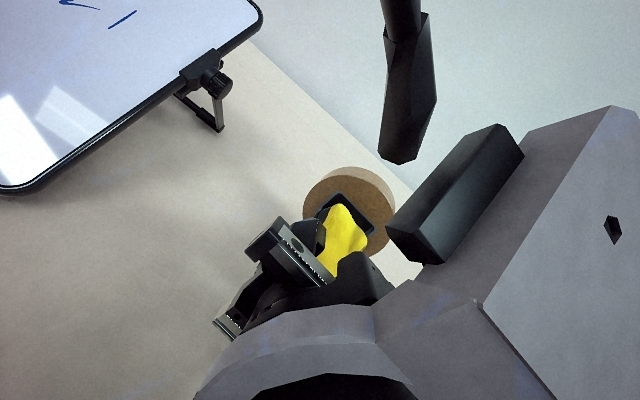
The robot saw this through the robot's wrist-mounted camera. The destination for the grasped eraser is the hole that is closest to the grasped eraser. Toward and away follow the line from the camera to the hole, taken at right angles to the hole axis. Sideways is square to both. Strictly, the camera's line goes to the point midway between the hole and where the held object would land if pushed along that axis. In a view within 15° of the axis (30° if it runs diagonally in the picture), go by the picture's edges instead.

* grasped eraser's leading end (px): (344, 223)
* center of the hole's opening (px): (346, 220)
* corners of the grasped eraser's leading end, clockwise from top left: (321, 210), (343, 201), (368, 236), (345, 243)
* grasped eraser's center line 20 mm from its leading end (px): (332, 241)
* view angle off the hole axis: 27 deg
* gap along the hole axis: 6.1 mm
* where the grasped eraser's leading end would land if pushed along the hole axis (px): (346, 220)
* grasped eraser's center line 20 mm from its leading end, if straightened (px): (338, 236)
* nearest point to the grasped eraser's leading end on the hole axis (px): (344, 223)
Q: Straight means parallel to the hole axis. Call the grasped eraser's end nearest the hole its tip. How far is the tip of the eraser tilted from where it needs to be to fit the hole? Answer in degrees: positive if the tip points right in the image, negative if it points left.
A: +7°
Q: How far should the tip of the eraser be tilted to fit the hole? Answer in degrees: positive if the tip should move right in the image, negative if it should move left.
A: -7°
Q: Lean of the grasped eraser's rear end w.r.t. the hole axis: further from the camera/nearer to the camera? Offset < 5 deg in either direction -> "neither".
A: further
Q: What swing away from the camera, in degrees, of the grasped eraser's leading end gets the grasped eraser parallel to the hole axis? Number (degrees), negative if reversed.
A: 18
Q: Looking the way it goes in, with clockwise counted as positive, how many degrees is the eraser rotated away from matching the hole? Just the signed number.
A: +13
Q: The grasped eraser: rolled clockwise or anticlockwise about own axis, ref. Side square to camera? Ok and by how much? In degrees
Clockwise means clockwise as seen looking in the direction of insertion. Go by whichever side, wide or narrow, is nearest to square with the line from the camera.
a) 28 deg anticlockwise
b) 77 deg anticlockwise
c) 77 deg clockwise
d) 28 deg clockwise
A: d
